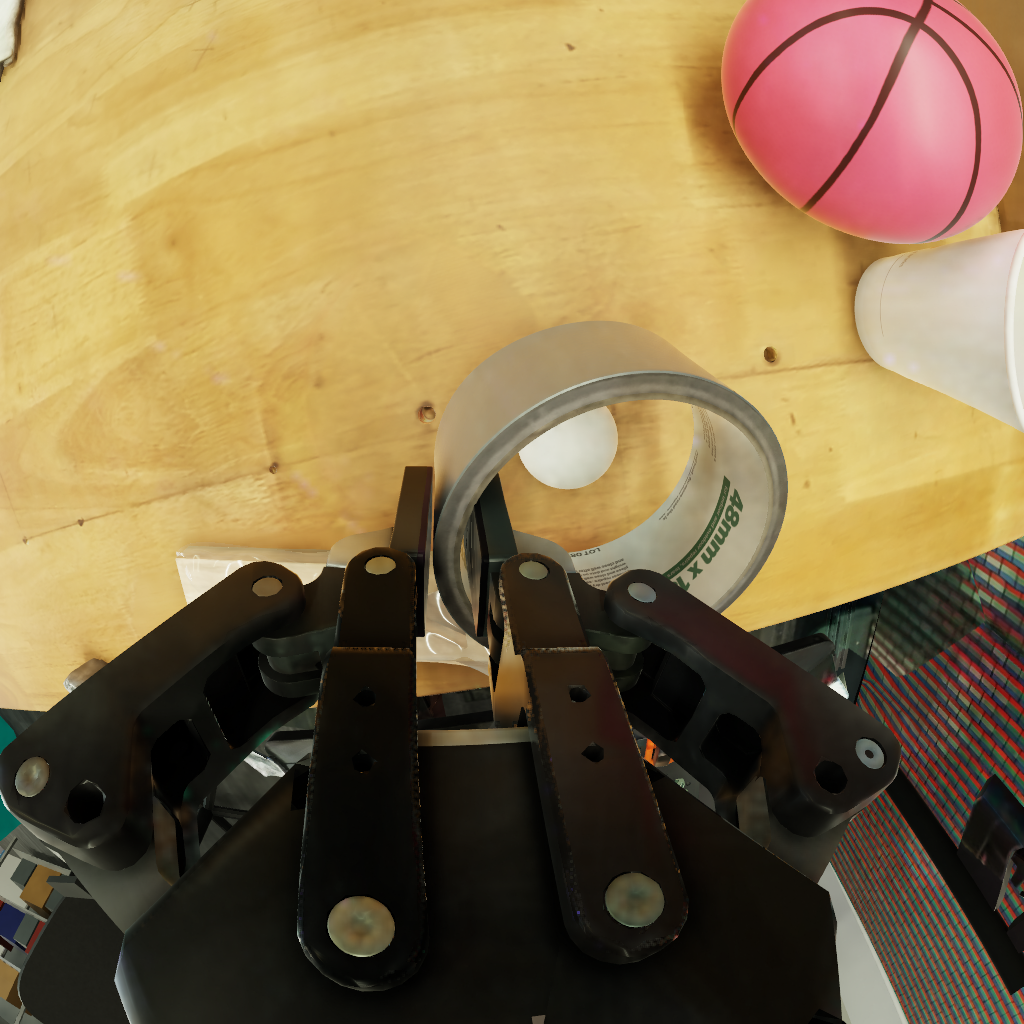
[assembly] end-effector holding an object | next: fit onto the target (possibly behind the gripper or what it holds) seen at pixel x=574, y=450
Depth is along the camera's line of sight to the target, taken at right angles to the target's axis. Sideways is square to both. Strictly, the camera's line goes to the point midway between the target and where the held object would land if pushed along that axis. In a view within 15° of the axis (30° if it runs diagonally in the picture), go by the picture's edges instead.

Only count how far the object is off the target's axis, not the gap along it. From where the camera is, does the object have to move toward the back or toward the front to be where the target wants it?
back
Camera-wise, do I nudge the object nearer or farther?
farther
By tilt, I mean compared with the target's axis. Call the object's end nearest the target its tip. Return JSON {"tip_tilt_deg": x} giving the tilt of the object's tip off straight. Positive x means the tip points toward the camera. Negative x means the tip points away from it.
{"tip_tilt_deg": 15}
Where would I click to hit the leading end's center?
[580, 458]
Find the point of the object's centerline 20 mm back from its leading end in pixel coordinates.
[597, 492]
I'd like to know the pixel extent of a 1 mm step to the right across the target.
2.8
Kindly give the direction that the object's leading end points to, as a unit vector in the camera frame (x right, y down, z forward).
[-0.14, -0.56, 0.82]
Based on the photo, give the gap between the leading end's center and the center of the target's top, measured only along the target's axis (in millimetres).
20.5
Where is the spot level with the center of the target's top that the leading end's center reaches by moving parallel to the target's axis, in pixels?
[571, 443]
